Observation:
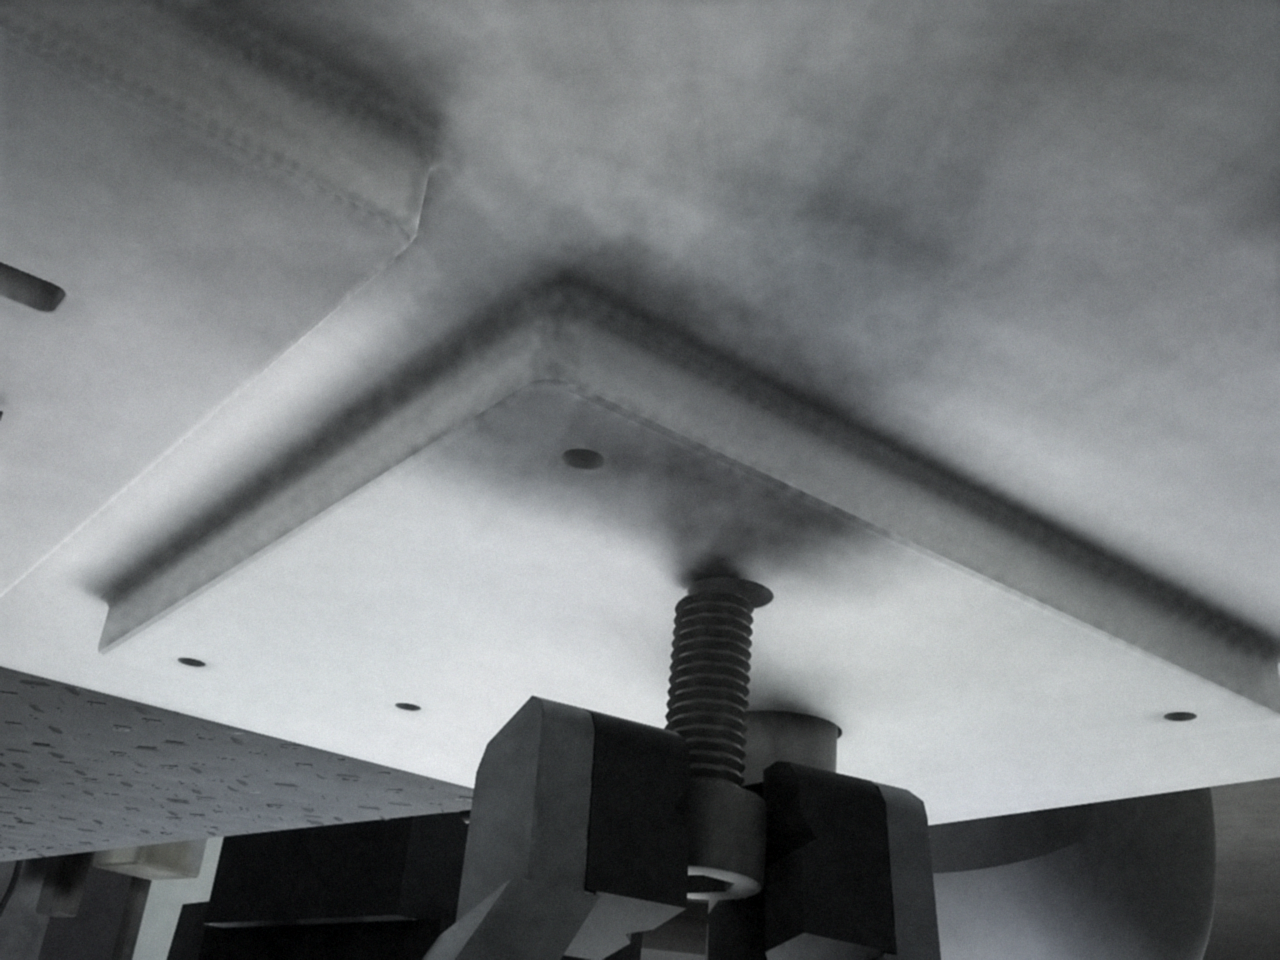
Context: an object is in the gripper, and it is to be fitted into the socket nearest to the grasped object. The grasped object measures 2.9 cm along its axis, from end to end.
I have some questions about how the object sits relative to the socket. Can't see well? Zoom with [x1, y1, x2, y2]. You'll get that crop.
[520, 450, 1020, 950]
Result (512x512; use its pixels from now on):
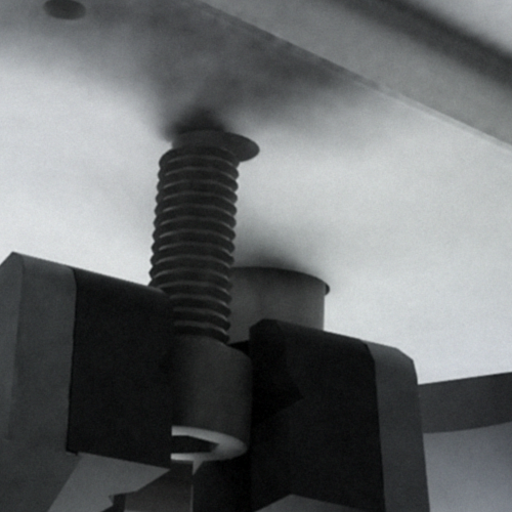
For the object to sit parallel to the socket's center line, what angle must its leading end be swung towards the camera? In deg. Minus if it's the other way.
4
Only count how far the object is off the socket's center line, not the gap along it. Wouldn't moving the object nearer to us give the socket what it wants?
No
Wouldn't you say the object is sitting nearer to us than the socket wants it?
Yes
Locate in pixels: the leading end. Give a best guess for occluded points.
[199, 159]
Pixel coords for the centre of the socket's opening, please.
[215, 148]
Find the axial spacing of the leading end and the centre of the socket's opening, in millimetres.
1.9
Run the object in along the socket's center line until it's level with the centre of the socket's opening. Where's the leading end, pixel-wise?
[200, 141]
